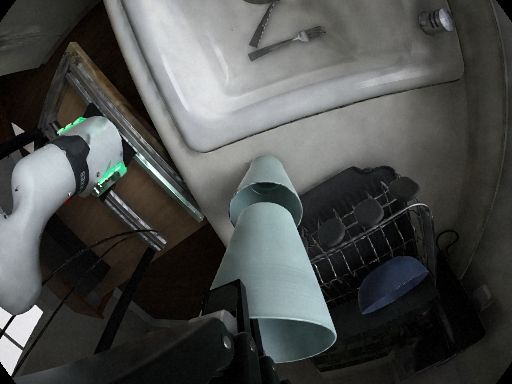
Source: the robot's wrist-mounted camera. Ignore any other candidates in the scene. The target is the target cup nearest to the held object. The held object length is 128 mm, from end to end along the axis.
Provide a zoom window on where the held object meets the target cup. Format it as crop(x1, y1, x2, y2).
crop(110, 60, 380, 330)
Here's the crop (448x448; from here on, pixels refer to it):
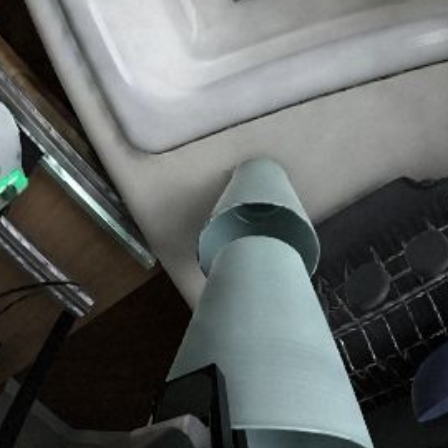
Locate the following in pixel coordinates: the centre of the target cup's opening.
(258, 256)
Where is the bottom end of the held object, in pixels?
(258, 271)
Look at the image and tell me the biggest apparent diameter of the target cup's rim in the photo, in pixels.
119 px
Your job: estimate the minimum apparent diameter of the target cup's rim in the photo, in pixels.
96 px
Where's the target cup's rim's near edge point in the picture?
(260, 202)
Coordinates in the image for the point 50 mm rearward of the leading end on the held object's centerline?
(257, 331)
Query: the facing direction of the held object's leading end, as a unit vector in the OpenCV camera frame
[0.04, -0.49, 0.87]
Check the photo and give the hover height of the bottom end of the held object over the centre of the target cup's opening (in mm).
31.4 mm
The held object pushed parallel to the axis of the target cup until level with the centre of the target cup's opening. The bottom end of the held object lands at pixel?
(259, 243)
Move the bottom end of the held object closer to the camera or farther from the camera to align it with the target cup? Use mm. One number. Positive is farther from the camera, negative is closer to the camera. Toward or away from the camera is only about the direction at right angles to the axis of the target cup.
10.8
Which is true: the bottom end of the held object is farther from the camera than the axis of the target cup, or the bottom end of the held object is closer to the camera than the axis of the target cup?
closer
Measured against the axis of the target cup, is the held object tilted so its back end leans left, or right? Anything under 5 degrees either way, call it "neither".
neither
